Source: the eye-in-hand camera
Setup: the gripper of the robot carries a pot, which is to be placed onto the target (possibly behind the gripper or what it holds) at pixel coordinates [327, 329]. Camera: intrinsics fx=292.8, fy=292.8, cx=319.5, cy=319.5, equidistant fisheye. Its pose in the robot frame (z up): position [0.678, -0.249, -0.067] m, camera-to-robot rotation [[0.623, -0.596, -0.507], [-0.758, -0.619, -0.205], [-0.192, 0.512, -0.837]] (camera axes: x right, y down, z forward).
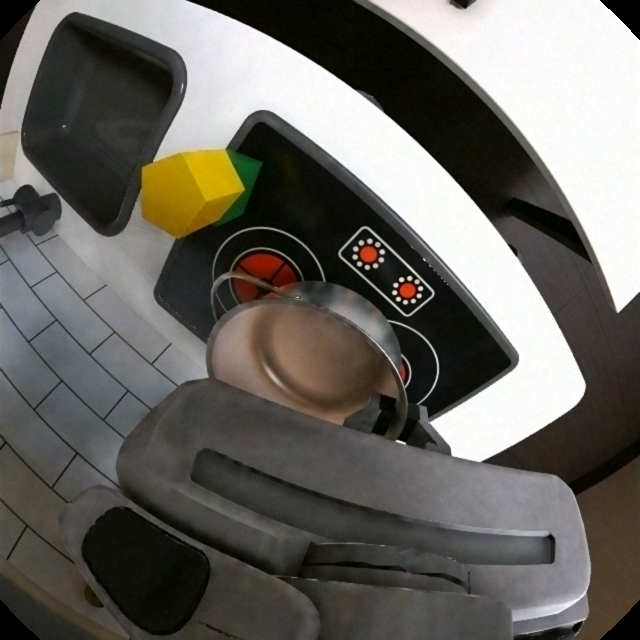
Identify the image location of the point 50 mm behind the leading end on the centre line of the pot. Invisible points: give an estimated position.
[297, 397]
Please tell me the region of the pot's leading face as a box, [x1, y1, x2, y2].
[264, 287, 391, 400]
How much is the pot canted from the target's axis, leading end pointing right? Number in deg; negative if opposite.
8
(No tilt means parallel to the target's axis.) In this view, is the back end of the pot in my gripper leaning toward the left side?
Yes
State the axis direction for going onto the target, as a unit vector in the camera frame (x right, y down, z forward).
[0.19, -0.51, 0.84]
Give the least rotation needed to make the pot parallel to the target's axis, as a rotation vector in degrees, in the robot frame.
[8, 2, 0]
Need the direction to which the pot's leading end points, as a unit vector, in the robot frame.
[0.03, -0.13, -0.99]
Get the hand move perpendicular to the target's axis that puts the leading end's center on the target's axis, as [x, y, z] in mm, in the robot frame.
[-0.2, 1.9, 0.0]
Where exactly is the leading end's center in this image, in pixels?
[324, 350]
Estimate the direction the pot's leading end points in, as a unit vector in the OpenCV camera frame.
[0.31, -0.45, 0.84]
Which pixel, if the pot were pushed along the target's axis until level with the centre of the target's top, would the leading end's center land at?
[330, 331]
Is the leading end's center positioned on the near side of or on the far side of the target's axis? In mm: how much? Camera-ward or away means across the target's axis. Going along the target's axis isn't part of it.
Far side, 1 mm
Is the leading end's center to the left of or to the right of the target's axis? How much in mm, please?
Right, 2 mm
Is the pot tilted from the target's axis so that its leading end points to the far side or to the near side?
Far side
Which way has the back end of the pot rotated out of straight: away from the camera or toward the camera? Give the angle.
Toward the camera, 2°
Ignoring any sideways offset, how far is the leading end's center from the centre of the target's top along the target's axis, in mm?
24 mm
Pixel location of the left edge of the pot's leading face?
[264, 326]
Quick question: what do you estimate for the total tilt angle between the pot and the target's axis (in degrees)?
8°
